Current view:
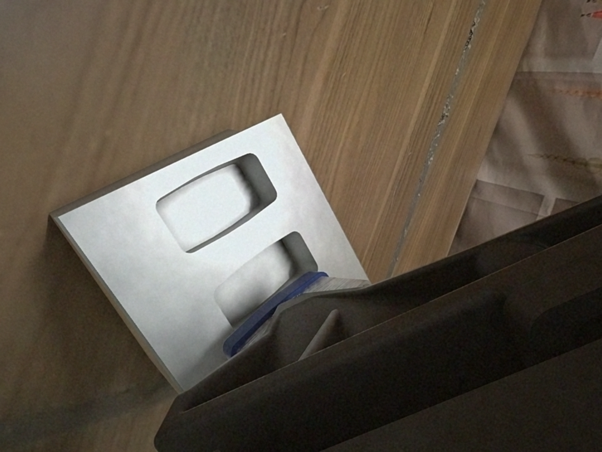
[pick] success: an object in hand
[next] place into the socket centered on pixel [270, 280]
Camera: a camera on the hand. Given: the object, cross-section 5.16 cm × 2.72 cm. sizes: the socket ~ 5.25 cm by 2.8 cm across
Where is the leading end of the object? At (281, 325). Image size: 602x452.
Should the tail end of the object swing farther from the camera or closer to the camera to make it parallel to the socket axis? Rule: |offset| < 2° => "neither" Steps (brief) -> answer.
Leading end at (281, 325)
10 mm back along its center line: (293, 329)
If it were straight, that would be at (293, 329)
The difference has a component of 0.2 px closer to the camera
At about 2.08 px/mm, that's 0.2 / 2.08 = 0.1 mm
Its tail end leans asin(0.1 / 10) = 1° that way, so its leading end points farther from the camera
=> neither

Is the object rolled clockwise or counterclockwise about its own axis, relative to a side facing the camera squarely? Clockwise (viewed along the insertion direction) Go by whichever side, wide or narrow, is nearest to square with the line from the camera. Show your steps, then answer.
Across its leading end, its midline runs from (233, 368) to (322, 289)
Square to the camera, that would run from (260, 387) to (301, 269)
So it's rolled about 33° clockwise
=> clockwise

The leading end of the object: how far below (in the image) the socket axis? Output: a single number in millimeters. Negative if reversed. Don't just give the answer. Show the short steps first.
Leading end at (281, 325), socket at (270, 280)
Gap along the axis ≈ 12.3 mm
Pushed straight in, it lands at (268, 321)
Its miss has a component of 40.7 px down in the image
Scale that way ≈ 2.21 px/mm
Offset = 40.7 / 2.21 = 18.4 mm
=> +18.4

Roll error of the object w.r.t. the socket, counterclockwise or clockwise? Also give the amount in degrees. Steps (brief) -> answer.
Across its leading end, its midline runs from (233, 368) to (322, 289)
Matched to the socket, that would run from (233, 368) to (322, 289)
So it's rolled about 0°
=> 0°

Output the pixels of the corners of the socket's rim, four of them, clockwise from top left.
(207, 289), (296, 226), (321, 272), (241, 341)

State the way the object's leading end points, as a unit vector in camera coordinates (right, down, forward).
[-0.52, 0.08, 0.85]

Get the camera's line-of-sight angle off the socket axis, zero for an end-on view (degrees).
27°

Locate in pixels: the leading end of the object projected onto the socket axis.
(283, 281)
